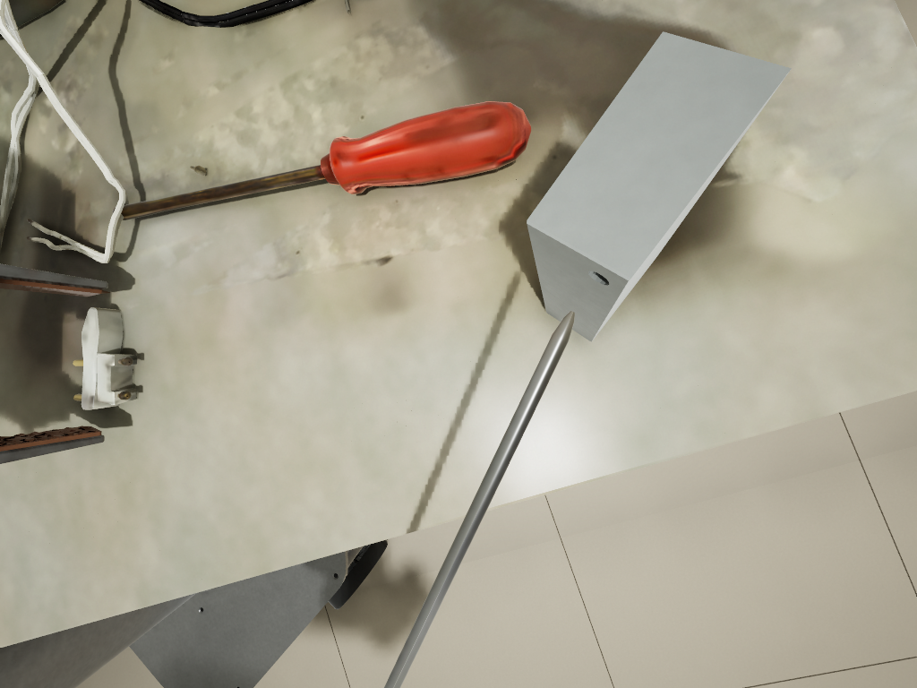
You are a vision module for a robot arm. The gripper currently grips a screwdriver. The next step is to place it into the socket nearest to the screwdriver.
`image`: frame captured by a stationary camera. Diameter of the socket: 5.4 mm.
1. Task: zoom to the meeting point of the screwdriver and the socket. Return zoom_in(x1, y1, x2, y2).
zoom_in(420, 250, 620, 450)
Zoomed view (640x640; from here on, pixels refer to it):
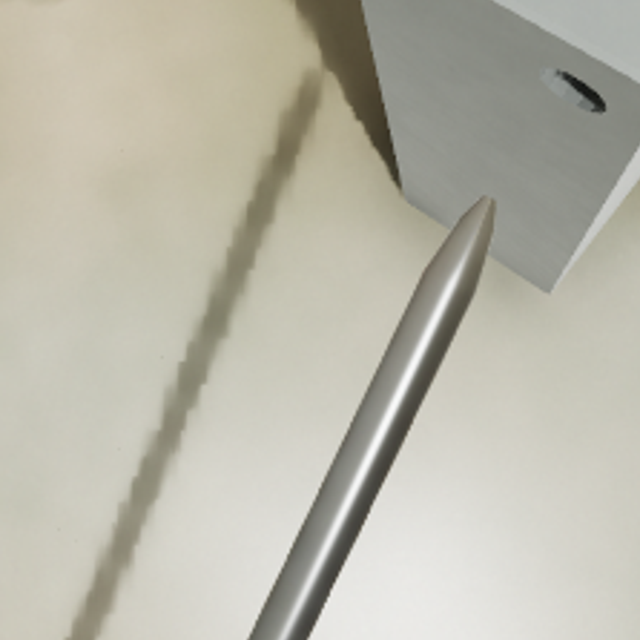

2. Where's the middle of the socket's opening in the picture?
(572,90)

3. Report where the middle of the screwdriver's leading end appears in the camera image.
(489,198)

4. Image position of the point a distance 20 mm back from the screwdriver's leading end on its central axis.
(369,446)

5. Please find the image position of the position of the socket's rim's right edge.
(606,111)

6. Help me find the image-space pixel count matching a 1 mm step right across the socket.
14.6

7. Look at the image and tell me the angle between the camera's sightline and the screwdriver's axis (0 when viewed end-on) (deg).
87

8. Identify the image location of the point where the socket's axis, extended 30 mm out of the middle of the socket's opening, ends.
(315,430)

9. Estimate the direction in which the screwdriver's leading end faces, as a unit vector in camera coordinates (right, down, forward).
[0.38, -0.91, -0.18]

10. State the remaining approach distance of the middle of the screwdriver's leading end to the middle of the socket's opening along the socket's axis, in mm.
9.4 mm

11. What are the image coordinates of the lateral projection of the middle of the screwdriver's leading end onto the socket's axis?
(490,198)

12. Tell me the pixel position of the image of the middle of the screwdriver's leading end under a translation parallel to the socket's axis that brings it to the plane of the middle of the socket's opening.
(571,89)

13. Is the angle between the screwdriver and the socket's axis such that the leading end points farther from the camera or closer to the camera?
closer

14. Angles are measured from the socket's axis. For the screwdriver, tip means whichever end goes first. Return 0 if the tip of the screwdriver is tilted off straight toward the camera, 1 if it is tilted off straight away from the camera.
0

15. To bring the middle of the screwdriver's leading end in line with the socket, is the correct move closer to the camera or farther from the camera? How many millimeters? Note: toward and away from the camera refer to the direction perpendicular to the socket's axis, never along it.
0.0 mm

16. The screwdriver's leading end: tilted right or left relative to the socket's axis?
left

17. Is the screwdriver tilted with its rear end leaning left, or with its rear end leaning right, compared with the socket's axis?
right
